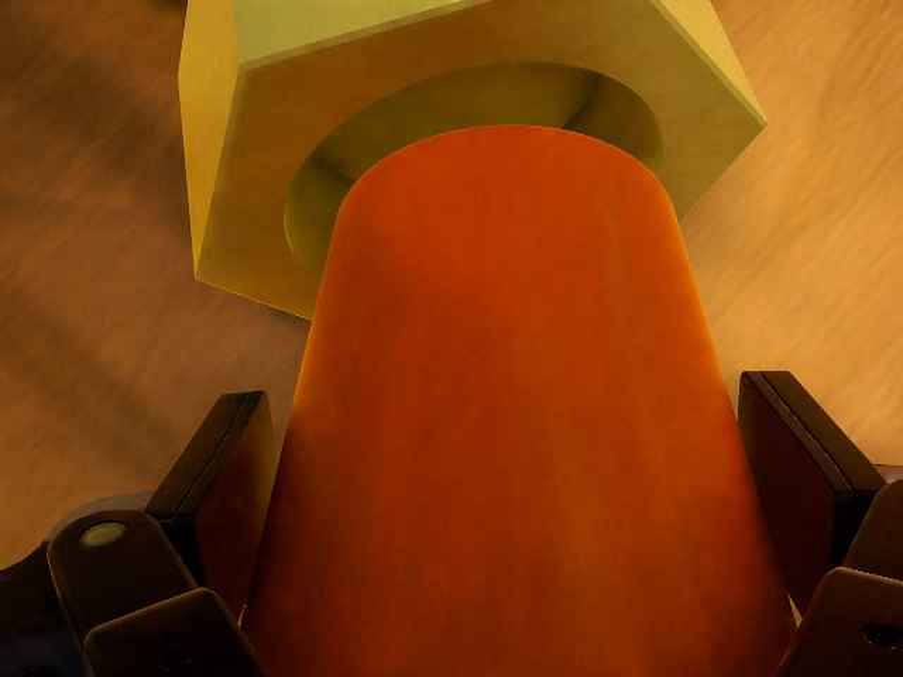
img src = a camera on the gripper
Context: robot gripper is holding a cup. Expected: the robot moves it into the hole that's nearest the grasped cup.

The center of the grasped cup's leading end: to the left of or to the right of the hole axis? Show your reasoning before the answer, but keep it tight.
Leading end at (503, 220), hole at (476, 205)
Gap along the axis ≈ 7.7 mm
Pushed straight in, it lands at (493, 185)
Its miss has a component of 21.1 px right
Scale that way ≈ 5.63 px/mm
Offset = 21.1 / 5.63 = 3.7 mm
Final answer: right

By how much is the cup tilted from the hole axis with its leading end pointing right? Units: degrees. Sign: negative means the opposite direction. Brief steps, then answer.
Leading end at (503, 220)
50 mm back along its center line: (510, 504)
If it were straight, that would be at (580, 494)
The difference has a component of 70.1 px left
At about 6.8 px/mm, that's 70.1 / 6.8 = 10.3 mm
Its rear end leans asin(10.3 / 50) = 12° that way, so its leading end points right
Final answer: 12

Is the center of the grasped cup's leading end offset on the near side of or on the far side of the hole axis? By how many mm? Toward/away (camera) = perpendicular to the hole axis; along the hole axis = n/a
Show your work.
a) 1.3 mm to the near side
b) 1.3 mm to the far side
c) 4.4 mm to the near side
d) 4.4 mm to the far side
Leading end at (503, 220), hole at (476, 205)
Gap along the axis ≈ 7.7 mm
Pushed straight in, it lands at (493, 185)
Its miss has a component of 14.6 px to the near side
Scale that way ≈ 3.29 px/mm
Offset = 14.6 / 3.29 = 4.4 mm
Final answer: c

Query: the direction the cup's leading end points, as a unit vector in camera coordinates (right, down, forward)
[0.00, -0.90, 0.44]

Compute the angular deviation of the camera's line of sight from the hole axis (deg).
55°
